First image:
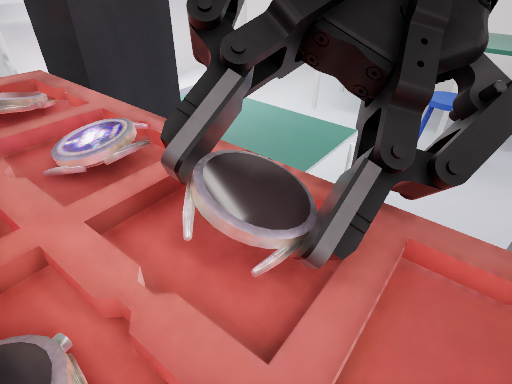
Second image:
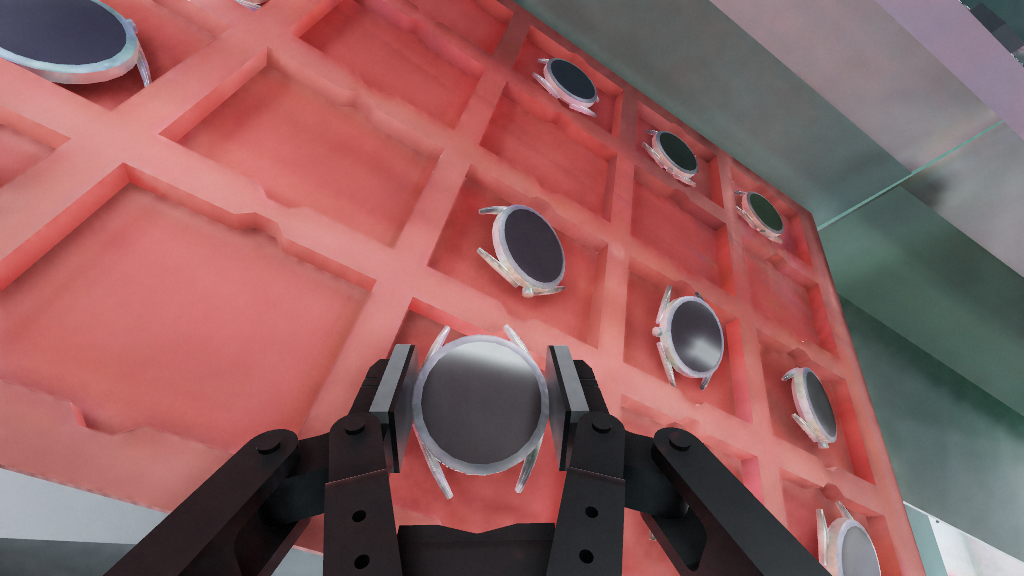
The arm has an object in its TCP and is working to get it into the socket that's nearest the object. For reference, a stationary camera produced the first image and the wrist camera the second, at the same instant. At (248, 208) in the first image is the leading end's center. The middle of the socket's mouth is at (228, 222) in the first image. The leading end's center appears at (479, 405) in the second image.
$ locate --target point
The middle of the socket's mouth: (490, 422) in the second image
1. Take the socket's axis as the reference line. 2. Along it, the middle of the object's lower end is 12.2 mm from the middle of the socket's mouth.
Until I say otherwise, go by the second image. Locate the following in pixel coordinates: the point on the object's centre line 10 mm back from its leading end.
(482, 399)

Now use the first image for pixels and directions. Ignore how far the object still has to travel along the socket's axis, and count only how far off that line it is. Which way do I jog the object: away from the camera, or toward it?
away

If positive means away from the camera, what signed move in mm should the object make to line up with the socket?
+6.4 mm

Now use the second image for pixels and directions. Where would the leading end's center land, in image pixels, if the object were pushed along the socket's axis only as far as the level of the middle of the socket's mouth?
(466, 413)

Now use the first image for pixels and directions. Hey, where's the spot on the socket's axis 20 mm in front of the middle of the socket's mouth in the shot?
(227, 181)

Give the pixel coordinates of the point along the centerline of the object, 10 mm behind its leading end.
(258, 187)

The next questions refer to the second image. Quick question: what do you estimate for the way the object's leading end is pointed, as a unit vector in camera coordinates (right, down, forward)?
[-0.15, 0.42, 0.89]

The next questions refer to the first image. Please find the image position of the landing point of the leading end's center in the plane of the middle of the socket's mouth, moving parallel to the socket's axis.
(248, 232)

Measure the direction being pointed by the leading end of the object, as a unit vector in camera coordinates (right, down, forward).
[-0.36, 0.74, 0.58]

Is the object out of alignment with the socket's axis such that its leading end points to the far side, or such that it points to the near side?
Far side

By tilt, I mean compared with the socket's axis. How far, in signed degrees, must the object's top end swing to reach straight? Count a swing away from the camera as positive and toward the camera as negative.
+3°

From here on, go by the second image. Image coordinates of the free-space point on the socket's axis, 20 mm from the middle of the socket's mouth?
(514, 409)

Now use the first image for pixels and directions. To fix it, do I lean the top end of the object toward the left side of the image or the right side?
Left side

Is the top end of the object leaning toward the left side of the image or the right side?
Right side

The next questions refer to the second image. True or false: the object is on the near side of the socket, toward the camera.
True

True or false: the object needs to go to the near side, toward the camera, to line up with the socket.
False

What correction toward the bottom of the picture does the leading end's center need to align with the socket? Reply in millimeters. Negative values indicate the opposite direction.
+7.1

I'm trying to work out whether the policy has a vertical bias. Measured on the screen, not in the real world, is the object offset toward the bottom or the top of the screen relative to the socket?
Top
